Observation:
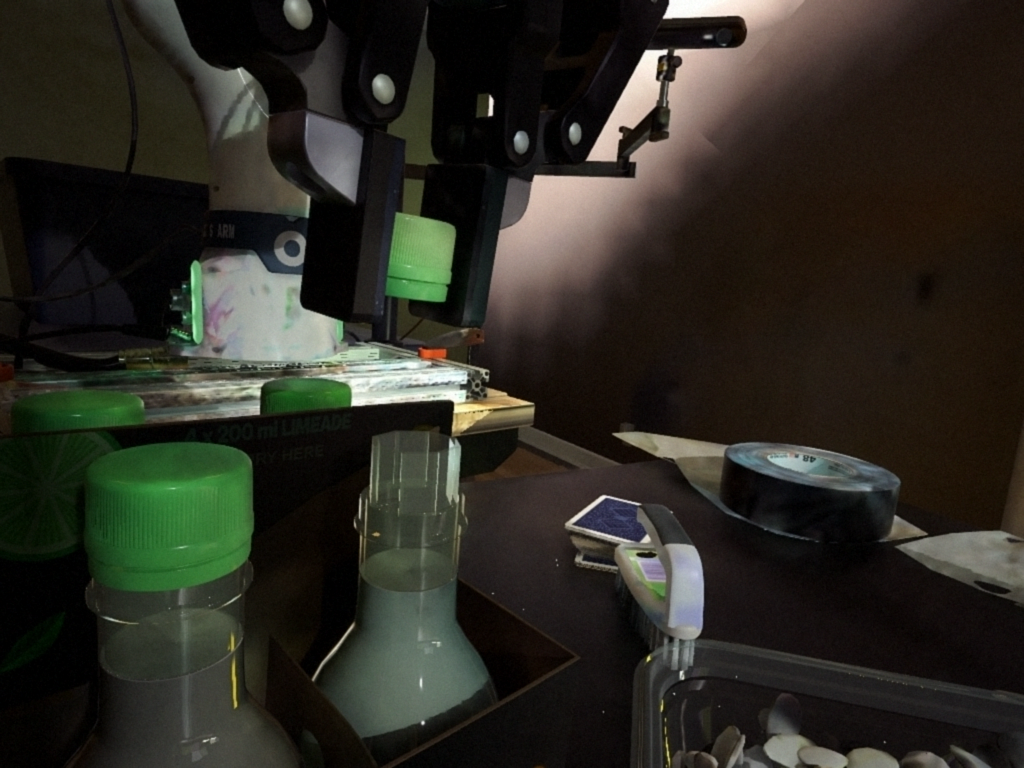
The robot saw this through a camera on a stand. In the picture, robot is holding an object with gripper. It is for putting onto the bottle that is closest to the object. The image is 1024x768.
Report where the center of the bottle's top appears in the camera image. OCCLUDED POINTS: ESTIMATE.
(416, 441)
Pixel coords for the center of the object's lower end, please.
(392, 293)
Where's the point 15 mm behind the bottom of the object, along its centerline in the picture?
(401, 228)
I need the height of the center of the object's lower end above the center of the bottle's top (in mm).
32.6 mm
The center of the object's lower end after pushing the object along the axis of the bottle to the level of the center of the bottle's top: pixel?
(386, 427)
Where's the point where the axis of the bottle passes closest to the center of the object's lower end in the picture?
(424, 297)
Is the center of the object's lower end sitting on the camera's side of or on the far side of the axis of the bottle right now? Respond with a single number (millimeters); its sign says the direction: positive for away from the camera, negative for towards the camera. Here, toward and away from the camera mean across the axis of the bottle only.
11.4
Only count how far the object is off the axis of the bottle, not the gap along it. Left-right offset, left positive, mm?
7.1 mm
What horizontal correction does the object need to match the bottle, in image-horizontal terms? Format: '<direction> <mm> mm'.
right 7.1 mm
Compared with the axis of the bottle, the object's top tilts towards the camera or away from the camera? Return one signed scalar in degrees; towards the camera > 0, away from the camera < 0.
1.3
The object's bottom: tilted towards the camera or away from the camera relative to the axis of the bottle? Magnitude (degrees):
away, 1.3 degrees
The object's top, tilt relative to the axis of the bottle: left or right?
right
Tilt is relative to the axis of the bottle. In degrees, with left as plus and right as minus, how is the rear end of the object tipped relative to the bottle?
-4.8°
